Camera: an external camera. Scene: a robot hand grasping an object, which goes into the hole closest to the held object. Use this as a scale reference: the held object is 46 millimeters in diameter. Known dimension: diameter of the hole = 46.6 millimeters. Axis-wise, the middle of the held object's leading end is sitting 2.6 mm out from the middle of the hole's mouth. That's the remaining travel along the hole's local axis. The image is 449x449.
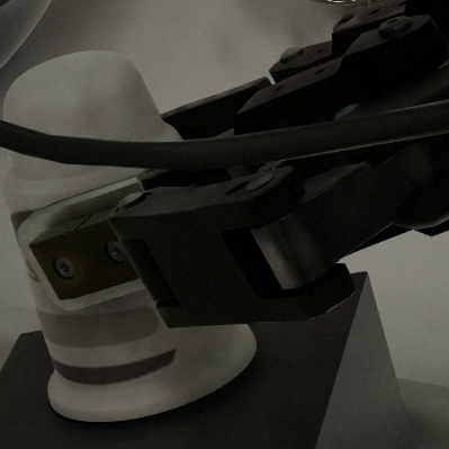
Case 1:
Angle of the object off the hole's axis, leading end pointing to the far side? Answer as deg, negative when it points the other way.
0
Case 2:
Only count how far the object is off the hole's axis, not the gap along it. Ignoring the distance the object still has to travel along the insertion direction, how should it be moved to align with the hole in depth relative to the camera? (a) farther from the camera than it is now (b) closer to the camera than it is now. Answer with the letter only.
a
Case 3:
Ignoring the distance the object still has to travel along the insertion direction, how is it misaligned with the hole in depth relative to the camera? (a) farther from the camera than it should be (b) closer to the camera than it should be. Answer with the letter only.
b
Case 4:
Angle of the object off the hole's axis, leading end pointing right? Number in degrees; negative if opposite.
0
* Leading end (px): (152, 370)
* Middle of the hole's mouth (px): (151, 372)
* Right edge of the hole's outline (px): (253, 340)
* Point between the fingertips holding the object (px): (101, 218)
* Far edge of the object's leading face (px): (141, 332)
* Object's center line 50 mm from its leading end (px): (90, 158)
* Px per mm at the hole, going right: 4.6
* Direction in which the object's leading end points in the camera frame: [0.24, 0.91, 0.32]
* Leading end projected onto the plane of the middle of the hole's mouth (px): (156, 381)
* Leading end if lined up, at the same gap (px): (147, 361)
